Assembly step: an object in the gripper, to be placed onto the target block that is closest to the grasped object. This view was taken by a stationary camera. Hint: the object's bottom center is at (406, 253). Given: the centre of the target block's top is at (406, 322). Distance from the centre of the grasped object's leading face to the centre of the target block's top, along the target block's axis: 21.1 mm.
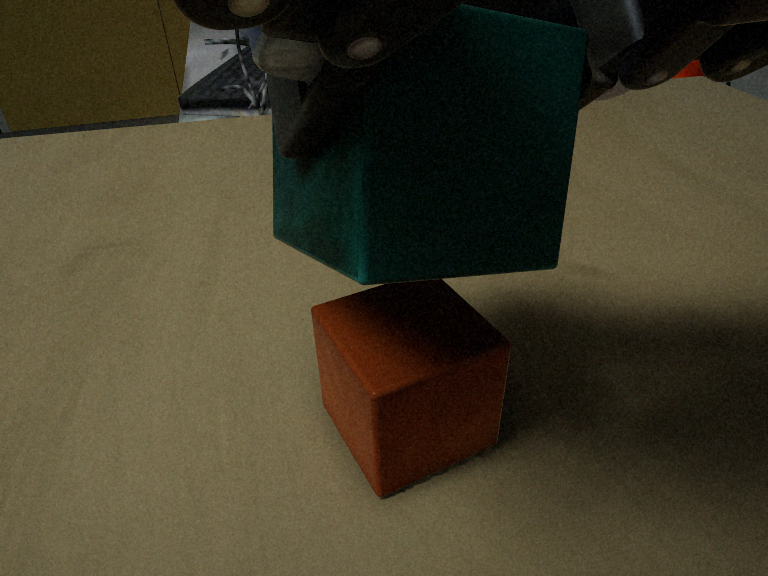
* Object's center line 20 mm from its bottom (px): (412, 168)
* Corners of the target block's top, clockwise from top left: (308, 305), (432, 266), (514, 342), (370, 397)
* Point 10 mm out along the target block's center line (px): (406, 291)
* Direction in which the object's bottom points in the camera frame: [-0.06, 0.96, 0.26]
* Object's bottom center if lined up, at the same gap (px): (406, 253)
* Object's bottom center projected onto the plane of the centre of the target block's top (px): (406, 322)
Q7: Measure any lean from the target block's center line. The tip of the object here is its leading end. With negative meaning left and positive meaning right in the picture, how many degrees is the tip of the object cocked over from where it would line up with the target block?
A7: -4°
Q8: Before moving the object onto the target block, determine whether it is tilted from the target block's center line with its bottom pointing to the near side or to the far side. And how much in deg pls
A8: 20 degrees to the near side
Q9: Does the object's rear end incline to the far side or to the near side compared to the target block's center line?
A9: Far side
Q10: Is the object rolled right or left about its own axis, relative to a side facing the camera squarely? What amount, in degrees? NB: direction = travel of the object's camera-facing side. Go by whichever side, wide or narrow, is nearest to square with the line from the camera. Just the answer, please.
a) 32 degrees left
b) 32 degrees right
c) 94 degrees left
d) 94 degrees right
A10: b
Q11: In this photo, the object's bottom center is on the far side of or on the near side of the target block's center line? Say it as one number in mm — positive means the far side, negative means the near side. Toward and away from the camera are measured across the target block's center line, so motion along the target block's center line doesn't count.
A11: 0.1
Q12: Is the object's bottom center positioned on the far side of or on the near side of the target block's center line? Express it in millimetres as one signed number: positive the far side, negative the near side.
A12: 0.1
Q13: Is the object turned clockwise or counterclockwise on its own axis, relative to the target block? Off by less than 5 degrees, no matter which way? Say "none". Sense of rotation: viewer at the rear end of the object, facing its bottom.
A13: none
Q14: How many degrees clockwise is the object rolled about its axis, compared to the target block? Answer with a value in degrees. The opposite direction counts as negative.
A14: -2
